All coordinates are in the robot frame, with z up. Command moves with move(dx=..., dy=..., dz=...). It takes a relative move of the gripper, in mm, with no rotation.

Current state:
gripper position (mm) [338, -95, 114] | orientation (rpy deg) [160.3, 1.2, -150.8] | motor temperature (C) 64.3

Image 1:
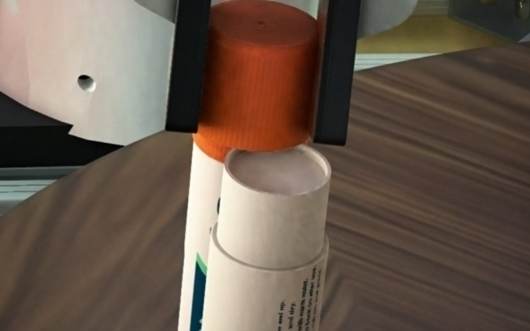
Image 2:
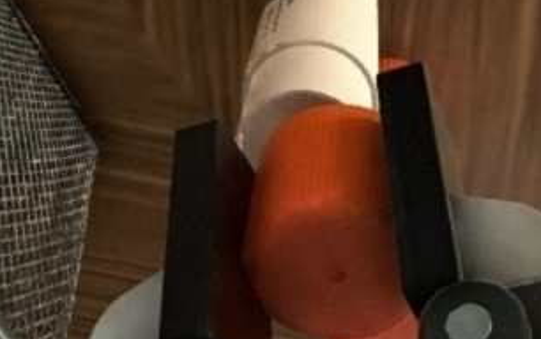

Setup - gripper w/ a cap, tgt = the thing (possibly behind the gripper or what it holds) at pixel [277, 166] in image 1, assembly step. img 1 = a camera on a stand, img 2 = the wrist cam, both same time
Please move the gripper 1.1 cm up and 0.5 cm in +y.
move(dx=0, dy=5, dz=11)

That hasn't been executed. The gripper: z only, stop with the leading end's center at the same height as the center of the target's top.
move(dx=0, dy=0, dz=-10)
